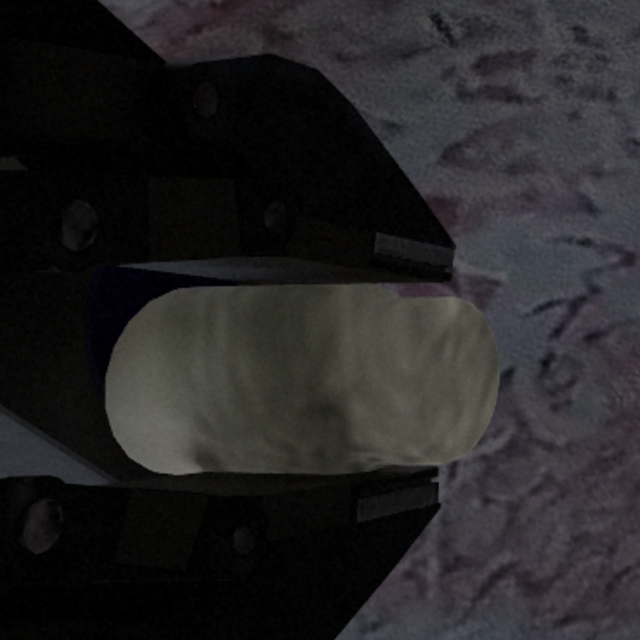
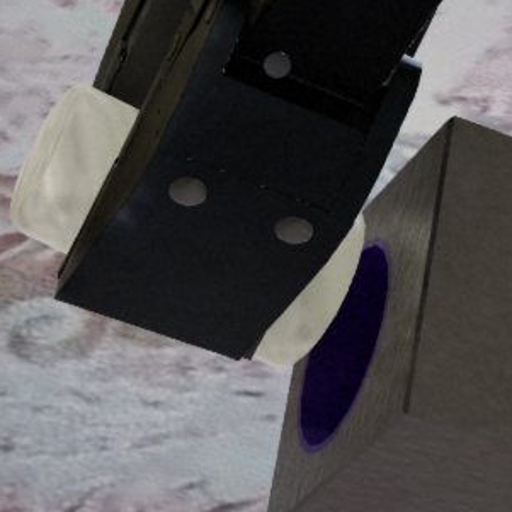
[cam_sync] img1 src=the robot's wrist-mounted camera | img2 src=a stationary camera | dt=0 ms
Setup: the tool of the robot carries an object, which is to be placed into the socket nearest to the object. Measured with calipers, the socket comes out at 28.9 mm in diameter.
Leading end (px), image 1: (179, 379)
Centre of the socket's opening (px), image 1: (171, 319)
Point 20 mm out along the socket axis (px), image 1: (302, 314)
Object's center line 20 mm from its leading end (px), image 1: (302, 379)
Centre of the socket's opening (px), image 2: (343, 345)
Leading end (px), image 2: (322, 287)
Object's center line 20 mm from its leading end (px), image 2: (197, 227)
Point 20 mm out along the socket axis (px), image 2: (209, 300)
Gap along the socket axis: 3.9 mm
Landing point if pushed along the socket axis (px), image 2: (347, 296)
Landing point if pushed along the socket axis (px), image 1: (153, 380)
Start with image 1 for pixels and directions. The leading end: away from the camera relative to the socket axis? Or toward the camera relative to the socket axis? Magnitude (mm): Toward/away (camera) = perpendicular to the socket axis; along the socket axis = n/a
2.8 mm toward
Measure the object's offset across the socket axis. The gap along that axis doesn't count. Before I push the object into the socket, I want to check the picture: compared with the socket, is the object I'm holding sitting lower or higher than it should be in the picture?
lower
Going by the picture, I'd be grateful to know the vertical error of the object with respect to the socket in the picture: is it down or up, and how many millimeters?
Down, 8.5 mm
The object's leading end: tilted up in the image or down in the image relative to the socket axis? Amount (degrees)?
1° up
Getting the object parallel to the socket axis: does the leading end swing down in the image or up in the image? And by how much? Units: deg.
1° down
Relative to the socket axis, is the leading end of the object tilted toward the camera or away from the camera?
Away
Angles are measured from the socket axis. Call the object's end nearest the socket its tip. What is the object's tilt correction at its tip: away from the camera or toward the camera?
The tip needs 7° toward the camera.
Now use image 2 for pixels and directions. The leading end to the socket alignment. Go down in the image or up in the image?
Down
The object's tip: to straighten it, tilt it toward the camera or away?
Toward, by 2°.
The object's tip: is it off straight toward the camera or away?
Away, by 2°.
